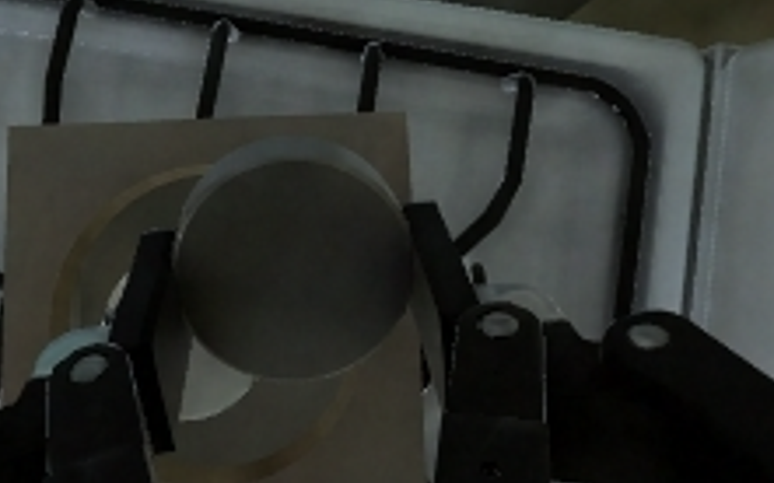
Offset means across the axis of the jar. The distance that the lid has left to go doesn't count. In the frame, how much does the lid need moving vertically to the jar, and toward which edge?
22.4 mm, toward the bottom edge
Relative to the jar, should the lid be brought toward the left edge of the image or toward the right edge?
It should be brought toward the left edge.
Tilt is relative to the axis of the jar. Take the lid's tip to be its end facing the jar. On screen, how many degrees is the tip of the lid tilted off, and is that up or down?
20°, up
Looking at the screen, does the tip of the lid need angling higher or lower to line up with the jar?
Lower
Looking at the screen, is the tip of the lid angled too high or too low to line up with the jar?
Too high
